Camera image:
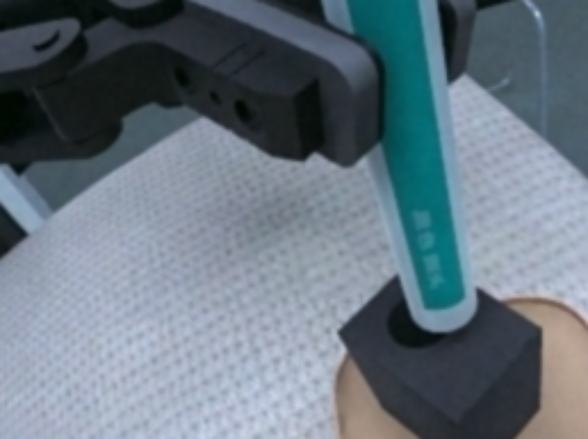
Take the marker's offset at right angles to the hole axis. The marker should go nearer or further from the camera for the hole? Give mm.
Further, 6.3 mm.
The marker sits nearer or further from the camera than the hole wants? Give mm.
Nearer, 6.3 mm.
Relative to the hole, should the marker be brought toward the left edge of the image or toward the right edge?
It should be brought toward the left edge.
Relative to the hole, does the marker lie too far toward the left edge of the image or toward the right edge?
It lies too far toward the right edge.
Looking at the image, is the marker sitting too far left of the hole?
No
